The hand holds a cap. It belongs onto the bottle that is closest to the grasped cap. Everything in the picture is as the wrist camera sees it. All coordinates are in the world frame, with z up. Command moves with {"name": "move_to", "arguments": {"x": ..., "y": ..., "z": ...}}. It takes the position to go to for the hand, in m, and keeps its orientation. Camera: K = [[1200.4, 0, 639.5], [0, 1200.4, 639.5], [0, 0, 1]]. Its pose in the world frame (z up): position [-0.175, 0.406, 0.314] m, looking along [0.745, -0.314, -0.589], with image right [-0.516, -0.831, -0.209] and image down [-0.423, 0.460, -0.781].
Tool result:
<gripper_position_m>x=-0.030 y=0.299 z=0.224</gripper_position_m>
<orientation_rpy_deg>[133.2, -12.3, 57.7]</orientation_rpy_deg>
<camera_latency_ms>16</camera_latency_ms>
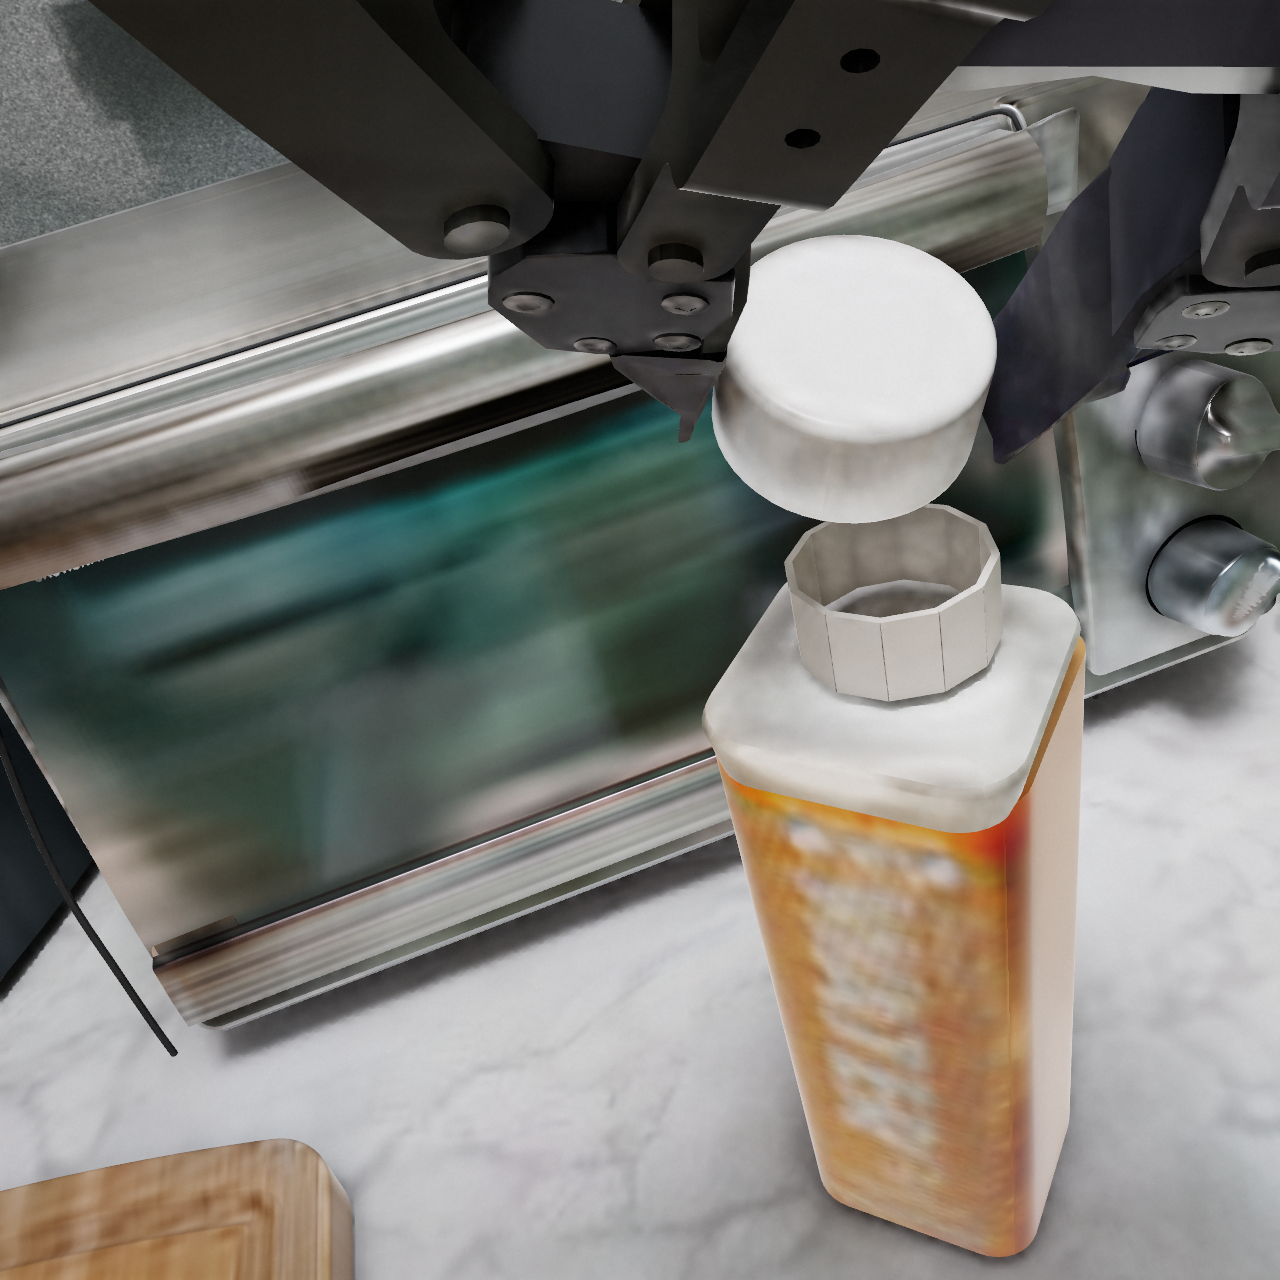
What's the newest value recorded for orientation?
[133.2, -12.3, 57.7]
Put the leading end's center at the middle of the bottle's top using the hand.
{"name": "move_to", "arguments": {"x": -0.034, "y": 0.295, "z": 0.197}}
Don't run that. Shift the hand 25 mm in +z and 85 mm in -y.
{"name": "move_to", "arguments": {"x": -0.030, "y": 0.214, "z": 0.249}}
